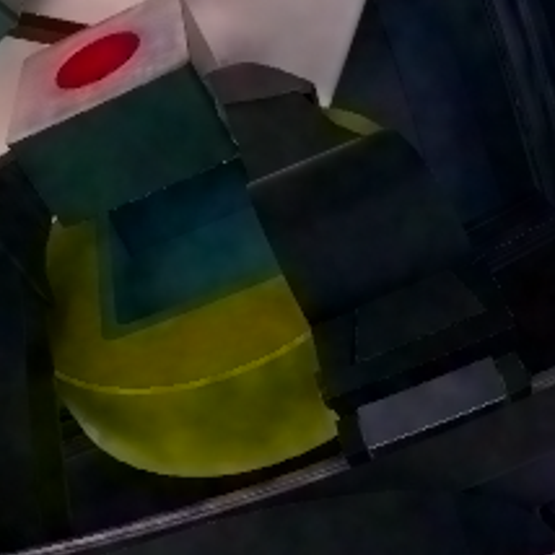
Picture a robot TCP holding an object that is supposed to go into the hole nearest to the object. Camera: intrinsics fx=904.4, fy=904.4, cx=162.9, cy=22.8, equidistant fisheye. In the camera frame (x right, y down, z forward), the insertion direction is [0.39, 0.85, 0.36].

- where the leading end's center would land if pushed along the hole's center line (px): (172,195)
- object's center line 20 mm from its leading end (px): (100,65)
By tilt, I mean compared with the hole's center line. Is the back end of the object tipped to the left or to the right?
left
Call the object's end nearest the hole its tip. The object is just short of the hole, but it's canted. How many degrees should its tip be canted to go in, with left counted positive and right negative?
+4°
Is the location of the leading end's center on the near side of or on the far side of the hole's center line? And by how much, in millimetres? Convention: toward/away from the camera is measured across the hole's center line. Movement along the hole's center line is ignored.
far side, 16 mm
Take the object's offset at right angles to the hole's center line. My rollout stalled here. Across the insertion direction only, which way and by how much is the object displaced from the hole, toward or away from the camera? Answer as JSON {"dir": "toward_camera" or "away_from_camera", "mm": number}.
{"dir": "away_from_camera", "mm": 16}
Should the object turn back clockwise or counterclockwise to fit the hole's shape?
counterclockwise
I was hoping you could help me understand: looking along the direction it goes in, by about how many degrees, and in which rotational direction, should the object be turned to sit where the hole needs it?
4° counterclockwise
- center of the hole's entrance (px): (203,227)
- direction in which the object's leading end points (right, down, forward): [0.44, 0.82, 0.38]
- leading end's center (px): (146,144)
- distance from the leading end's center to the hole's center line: 16 mm
